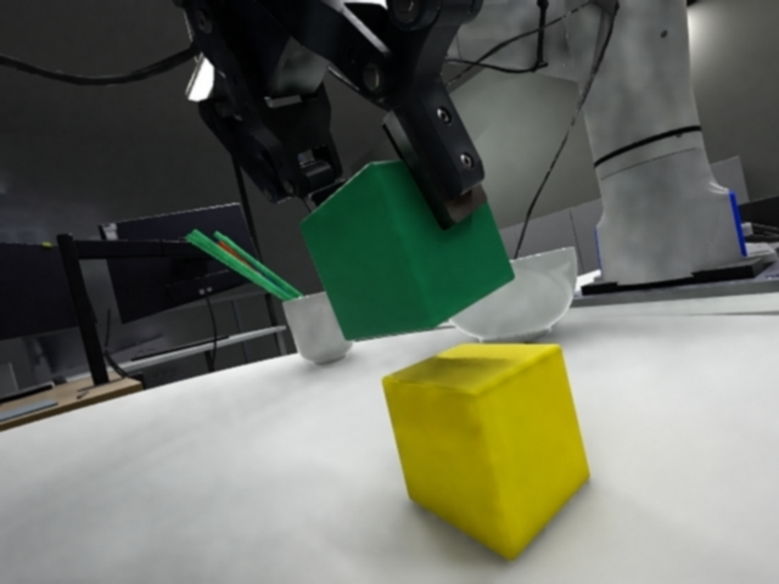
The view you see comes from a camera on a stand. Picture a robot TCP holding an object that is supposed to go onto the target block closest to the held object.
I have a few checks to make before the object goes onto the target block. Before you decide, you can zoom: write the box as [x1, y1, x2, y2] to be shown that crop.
[290, 150, 720, 580]
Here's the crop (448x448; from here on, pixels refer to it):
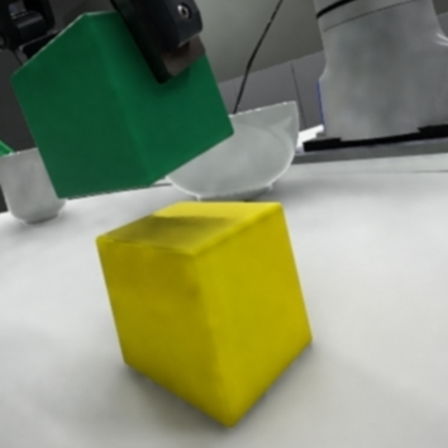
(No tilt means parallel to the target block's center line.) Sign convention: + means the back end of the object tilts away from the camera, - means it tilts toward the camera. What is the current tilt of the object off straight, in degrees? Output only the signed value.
-3
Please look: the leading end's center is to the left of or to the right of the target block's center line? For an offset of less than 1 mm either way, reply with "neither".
Left
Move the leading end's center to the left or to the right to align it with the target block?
Right
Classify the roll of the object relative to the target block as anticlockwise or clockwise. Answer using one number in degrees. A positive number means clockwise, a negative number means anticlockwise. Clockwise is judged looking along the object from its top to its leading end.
-5
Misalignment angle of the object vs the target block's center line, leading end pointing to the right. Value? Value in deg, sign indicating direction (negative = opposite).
8
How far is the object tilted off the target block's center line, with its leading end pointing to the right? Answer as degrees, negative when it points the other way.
8
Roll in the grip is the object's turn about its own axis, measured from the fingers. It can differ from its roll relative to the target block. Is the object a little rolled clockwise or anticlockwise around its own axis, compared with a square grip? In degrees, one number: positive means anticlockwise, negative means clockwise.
1
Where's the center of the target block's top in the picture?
[183, 220]
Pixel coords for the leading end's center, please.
[144, 168]
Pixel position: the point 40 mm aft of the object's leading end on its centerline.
[105, 65]
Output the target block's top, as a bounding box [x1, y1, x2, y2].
[92, 200, 283, 253]
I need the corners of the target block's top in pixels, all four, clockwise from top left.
[92, 237], [179, 200], [283, 201], [190, 253]
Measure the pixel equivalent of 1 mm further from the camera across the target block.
0.7
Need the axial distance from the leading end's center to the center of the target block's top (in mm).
21 mm
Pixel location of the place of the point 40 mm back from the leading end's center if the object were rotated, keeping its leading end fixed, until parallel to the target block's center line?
[119, 62]
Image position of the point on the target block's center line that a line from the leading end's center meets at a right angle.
[170, 163]
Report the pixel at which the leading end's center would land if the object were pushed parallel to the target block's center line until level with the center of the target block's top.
[157, 225]
